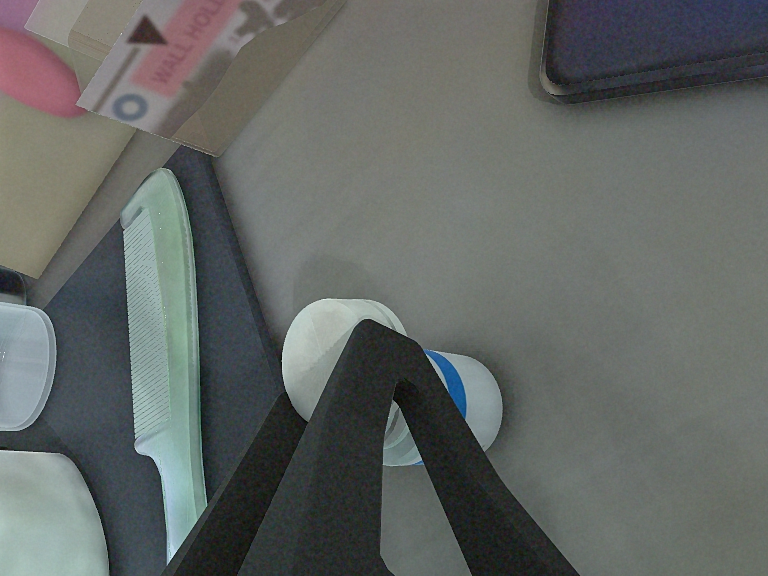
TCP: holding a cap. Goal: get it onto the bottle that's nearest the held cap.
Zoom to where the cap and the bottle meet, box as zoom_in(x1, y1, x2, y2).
zoom_in(240, 220, 540, 520)
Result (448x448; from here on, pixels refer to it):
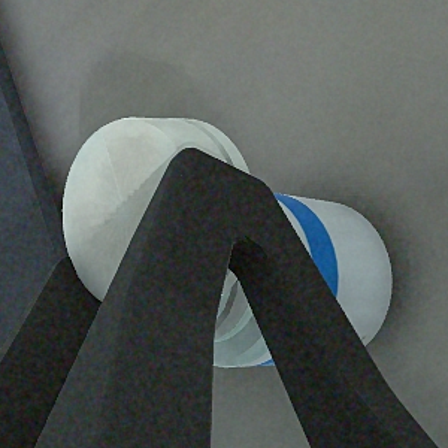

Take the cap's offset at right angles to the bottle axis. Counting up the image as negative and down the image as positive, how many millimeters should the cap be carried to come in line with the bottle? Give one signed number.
+9.1 mm

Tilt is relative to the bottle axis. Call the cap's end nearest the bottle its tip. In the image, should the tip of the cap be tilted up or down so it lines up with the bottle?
down

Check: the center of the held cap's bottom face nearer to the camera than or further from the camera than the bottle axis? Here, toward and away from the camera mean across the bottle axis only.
nearer

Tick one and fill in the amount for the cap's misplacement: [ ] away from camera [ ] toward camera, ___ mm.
Toward camera, 6.6 mm
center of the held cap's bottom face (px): (183, 212)
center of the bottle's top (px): (186, 273)
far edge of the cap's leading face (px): (117, 208)
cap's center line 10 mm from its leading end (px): (134, 213)
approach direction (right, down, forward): [0.65, 0.16, 0.75]
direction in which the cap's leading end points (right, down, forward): [0.65, 0.06, 0.76]
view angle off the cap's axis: 42 degrees
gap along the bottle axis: 9.2 mm
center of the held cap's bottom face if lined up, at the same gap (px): (145, 271)
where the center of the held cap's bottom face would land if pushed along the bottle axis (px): (223, 217)
